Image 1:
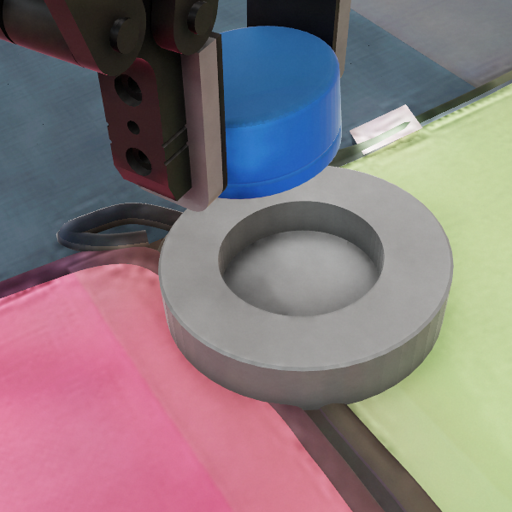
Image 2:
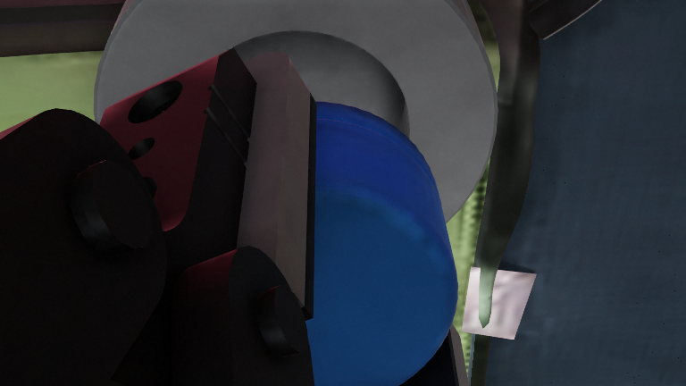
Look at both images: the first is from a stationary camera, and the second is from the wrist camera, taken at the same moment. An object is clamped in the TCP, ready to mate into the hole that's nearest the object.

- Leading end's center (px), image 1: [248, 146]
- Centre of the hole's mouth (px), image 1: [299, 255]
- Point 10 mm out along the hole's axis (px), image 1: [299, 228]
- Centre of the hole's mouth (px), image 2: [297, 134]
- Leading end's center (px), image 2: [297, 220]
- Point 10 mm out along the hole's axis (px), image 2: [296, 164]
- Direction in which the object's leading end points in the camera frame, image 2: [-0.08, -0.60, 0.80]
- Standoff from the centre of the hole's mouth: 41 mm
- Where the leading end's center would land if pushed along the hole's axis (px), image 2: [302, 75]
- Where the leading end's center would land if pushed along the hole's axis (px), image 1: [255, 271]
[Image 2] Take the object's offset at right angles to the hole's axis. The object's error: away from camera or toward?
Toward the camera.
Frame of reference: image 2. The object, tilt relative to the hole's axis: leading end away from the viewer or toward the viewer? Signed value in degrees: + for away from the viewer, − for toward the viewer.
0.7
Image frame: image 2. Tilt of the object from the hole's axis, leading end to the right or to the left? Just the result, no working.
Left
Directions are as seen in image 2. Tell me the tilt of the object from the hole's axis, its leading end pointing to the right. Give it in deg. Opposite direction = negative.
-3.1
